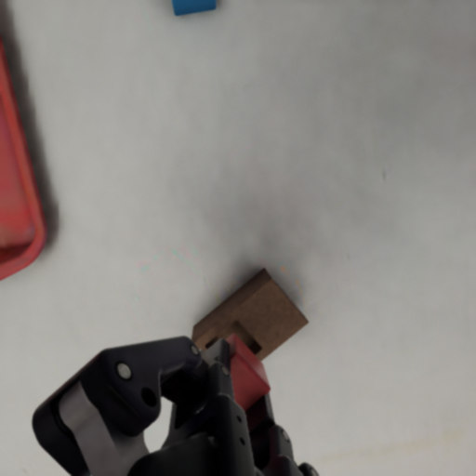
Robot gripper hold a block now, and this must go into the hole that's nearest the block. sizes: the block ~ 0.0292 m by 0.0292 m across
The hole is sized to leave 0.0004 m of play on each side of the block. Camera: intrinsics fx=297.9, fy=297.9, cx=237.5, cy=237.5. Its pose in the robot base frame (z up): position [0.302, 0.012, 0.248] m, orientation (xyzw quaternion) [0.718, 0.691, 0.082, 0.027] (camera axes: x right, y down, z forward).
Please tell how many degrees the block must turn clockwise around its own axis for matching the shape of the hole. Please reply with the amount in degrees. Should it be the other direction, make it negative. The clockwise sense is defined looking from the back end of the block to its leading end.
2
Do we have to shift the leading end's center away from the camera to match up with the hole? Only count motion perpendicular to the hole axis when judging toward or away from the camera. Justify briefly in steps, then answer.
Leading end at (232, 363), hole at (233, 347)
Gap along the axis ≈ 24.1 mm
Pushed straight in, it lands at (229, 344)
Its miss has a component of 3.5 px towards the camera
Scale that way ≈ 1.3 px/mm
Offset = 3.5 / 1.3 = 2.7 mm
Answer: Yes
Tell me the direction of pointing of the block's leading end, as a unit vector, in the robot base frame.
[0.09, 0.02, -1.00]
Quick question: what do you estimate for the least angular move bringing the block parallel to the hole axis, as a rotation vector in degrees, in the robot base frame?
[-1, 5, 0]
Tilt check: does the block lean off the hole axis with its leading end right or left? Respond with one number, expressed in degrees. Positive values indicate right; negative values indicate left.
1
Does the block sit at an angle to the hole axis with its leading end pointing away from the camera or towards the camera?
Away
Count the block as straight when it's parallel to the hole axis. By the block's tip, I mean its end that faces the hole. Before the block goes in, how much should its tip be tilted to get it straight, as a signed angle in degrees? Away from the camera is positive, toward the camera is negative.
-5°
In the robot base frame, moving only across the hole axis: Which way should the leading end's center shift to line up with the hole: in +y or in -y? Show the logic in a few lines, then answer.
Move right ≈ 2.5 mm, along [-0.07, 1.00, 0.00]
Move away from the camera ≈ 2.7 mm, along [1.00, 0.07, 0.00]
y: 2.5 × 1.0 + 2.7 × 0.07 = 2.7 mm
Answer: +y
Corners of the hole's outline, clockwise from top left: (204, 346), (236, 319), (262, 348), (231, 374)
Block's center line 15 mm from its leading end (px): (233, 375)
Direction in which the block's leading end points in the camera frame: [-0.06, -0.06, 1.00]
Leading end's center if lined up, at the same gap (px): (236, 366)
